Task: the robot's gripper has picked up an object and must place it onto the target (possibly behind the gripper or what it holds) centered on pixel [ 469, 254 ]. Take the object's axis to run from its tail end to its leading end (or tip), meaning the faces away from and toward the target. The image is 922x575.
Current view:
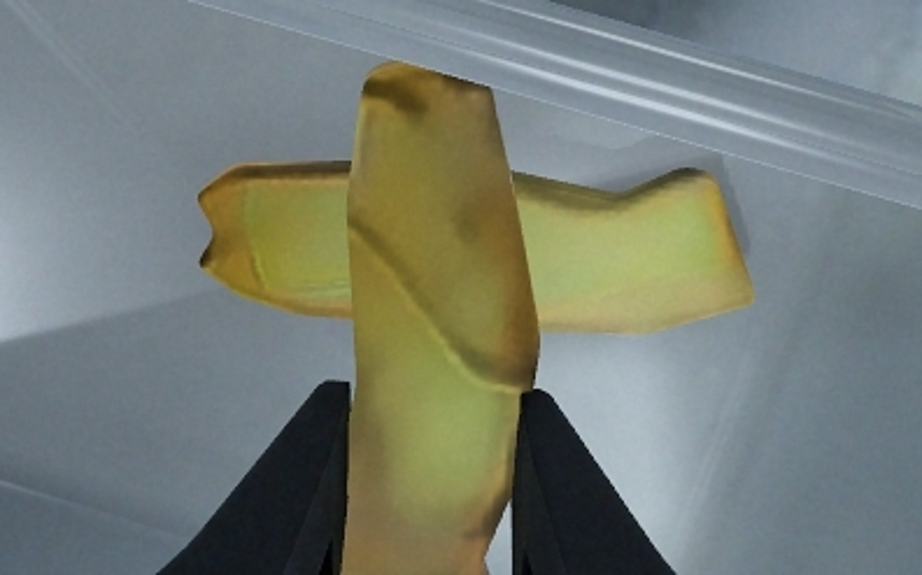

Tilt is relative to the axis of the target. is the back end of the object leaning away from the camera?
yes

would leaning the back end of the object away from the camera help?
no

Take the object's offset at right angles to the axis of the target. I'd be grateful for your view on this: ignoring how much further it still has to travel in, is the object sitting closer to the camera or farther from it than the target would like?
farther

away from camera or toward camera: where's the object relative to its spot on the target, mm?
away from camera, 2 mm

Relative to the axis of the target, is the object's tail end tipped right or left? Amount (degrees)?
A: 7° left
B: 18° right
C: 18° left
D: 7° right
D

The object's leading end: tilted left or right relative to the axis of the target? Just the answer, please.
Left

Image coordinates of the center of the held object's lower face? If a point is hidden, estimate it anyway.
(434, 405)

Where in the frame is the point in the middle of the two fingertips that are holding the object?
(433, 432)

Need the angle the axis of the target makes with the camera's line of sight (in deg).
28°

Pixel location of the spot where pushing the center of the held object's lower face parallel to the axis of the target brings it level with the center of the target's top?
(464, 266)

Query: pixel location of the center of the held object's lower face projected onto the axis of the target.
(440, 390)
